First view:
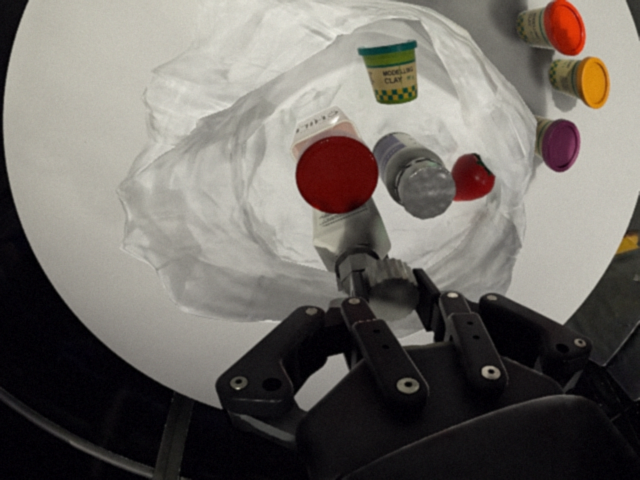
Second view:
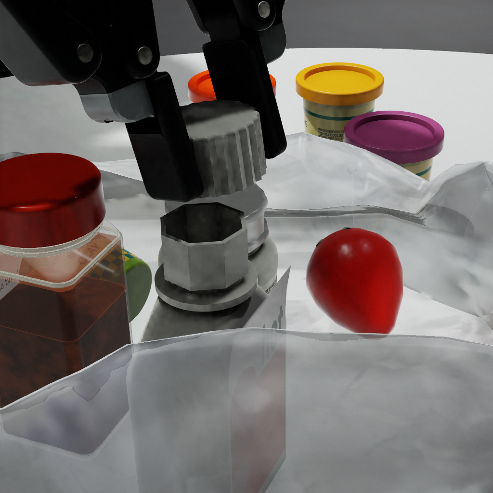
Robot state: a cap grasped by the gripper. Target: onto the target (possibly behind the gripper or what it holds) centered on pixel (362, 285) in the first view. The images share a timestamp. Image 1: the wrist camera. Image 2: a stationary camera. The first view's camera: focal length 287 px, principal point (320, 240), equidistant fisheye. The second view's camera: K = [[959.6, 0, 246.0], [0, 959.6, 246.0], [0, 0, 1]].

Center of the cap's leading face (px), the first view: (386, 281)
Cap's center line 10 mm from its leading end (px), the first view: (389, 291)
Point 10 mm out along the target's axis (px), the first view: (364, 296)
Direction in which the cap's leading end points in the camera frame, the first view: [0.02, -0.46, 0.89]
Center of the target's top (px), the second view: (203, 223)
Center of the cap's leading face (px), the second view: (214, 174)
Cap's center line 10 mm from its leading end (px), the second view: (209, 145)
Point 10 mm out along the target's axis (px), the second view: (202, 193)
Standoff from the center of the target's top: 8.4 mm
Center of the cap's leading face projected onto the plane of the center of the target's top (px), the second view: (215, 198)
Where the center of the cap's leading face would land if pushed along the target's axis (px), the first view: (383, 272)

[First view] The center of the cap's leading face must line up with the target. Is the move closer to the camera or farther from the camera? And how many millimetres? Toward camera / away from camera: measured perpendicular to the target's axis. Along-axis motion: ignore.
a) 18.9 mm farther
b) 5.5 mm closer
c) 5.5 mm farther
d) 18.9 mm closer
c

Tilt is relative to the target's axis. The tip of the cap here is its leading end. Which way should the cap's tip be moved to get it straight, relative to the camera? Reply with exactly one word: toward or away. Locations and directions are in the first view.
toward

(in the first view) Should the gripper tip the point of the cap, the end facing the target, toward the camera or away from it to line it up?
Toward the camera

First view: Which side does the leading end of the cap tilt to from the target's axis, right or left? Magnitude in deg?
1.0° right

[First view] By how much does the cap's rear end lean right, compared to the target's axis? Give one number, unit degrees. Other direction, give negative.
-1.0
